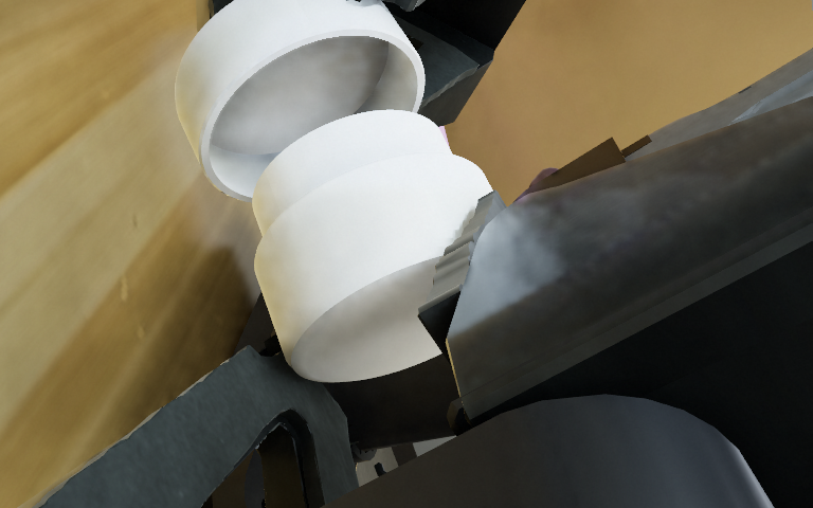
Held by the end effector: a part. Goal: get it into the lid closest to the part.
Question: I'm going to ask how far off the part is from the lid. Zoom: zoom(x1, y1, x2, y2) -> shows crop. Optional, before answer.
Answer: zoom(50, 0, 530, 480)
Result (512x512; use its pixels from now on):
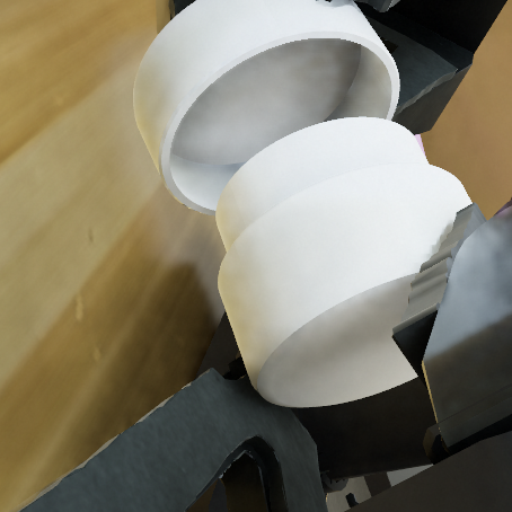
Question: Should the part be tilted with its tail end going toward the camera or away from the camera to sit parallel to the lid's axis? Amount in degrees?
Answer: 0°
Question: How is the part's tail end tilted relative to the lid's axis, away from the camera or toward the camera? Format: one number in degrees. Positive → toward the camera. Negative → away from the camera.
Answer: 0
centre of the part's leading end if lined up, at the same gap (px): (304, 166)
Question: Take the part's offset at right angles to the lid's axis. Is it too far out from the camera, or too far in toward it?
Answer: Too far out from the camera, 6.9 mm.
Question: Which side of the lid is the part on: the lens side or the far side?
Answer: the far side
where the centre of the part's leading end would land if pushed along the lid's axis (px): (302, 159)
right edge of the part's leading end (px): (418, 145)
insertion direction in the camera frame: [-0.45, -0.78, 0.44]
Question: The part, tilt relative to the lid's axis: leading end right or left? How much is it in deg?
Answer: 5° right
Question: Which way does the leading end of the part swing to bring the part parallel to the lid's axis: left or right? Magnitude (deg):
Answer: 5° left
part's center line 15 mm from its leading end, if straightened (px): (370, 279)
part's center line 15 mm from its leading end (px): (361, 284)
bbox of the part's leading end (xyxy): [215, 117, 420, 253]
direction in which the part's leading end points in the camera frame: [-0.37, -0.82, 0.43]
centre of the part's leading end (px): (320, 191)
